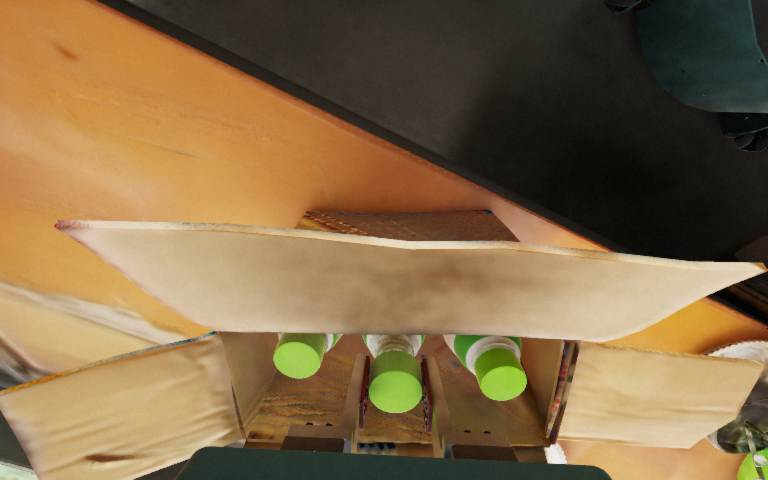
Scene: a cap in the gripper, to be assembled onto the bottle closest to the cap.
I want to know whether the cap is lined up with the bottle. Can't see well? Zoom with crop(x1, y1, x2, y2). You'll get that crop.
crop(340, 320, 450, 430)
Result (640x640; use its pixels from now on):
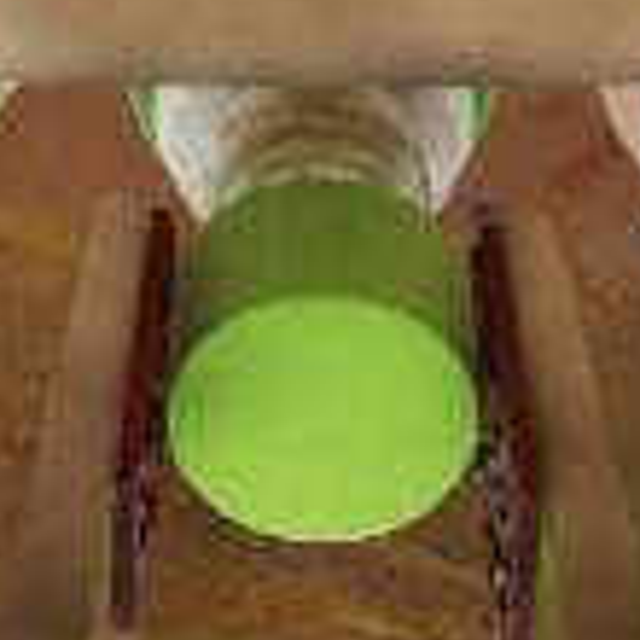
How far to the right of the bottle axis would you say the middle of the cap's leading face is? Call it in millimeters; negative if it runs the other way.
0.2
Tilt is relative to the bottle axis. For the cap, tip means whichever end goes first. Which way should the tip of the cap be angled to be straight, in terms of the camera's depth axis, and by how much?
Toward the camera, 3°
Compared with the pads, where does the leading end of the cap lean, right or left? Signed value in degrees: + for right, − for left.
-1
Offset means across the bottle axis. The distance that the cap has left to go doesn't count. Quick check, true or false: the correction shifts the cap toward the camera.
False
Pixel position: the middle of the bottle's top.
(317, 241)
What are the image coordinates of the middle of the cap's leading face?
(320, 303)
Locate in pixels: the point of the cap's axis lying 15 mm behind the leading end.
(322, 413)
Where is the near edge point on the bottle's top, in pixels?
(315, 151)
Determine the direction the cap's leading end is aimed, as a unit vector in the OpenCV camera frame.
[0.02, -0.33, 0.95]
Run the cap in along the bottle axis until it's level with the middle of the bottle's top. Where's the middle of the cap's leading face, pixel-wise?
(317, 200)
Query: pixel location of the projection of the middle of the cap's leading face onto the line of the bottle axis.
(319, 345)
